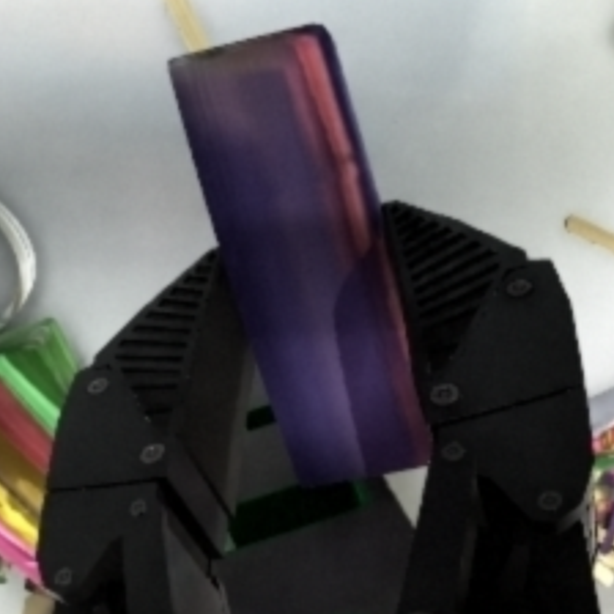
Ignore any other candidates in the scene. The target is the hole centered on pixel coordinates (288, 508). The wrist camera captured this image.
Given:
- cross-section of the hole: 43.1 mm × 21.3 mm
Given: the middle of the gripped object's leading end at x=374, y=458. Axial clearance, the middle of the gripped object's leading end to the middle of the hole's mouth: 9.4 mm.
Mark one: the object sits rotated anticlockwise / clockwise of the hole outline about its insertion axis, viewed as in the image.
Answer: clockwise

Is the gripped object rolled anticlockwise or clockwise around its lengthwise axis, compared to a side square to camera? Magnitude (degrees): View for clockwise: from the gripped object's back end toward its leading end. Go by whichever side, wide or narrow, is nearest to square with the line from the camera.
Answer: 9 degrees clockwise

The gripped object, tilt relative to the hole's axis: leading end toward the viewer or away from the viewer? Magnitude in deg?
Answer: 5 degrees away

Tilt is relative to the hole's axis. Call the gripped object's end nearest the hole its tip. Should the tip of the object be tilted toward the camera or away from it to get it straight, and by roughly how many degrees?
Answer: Toward the camera, 5°

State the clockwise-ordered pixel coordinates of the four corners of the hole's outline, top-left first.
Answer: x=217, y=510, x=347, y=467, x=366, y=503, x=224, y=552

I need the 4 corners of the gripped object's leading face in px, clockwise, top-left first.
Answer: x=306, y=450, x=440, y=423, x=449, y=464, x=303, y=493

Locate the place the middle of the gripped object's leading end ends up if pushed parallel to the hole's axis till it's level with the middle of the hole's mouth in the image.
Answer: x=382, y=482

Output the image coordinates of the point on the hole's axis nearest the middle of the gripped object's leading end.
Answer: x=278, y=485

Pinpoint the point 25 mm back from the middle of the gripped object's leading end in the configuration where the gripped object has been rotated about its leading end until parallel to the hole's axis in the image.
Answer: x=351, y=388
